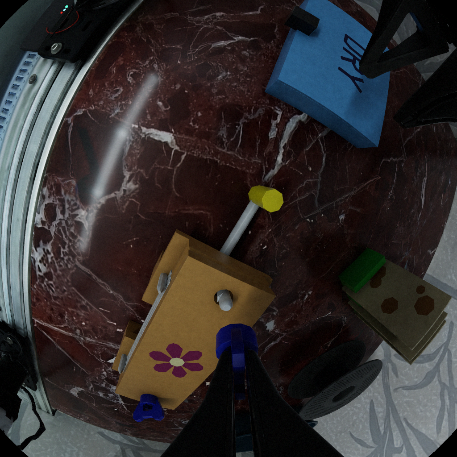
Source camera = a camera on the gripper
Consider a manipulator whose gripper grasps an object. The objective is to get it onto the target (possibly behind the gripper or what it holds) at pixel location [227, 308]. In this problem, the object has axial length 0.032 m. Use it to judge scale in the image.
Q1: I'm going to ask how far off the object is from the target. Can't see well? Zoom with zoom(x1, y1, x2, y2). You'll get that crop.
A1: zoom(180, 270, 320, 410)
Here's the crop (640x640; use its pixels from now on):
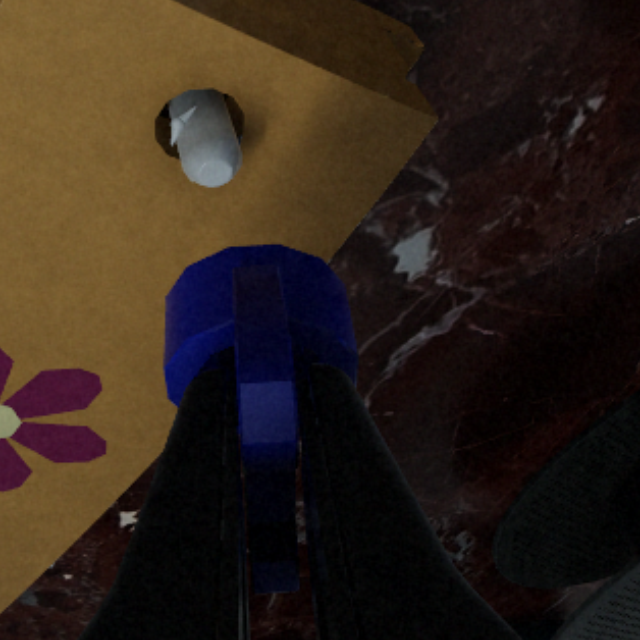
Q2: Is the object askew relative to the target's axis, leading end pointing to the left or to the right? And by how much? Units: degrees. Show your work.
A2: Leading end at (256, 305)
30 mm back along its center line: (272, 512)
If it were straight, that would be at (318, 505)
The difference has a component of 46.1 px to the left
At about 10.42 px/mm, that's 46.1 / 10.42 = 4.4 mm
Its back end leans asin(4.4 / 30) = 8° that way, so its leading end points to the right
Final answer: Right, 8 degrees
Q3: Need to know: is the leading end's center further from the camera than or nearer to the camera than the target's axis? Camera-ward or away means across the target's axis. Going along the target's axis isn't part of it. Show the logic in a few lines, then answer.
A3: Leading end at (256, 305), target at (215, 173)
Gap along the axis ≈ 32.1 mm
Pushed straight on, it lands at (211, 153)
Its miss has a component of 20.1 px nearer to the camera
Scale that way ≈ 5.26 px/mm
Offset = 20.1 / 5.26 = 3.8 mm
Final answer: Nearer
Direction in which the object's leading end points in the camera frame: [-0.02, -0.28, 0.96]
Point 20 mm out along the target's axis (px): (241, 261)
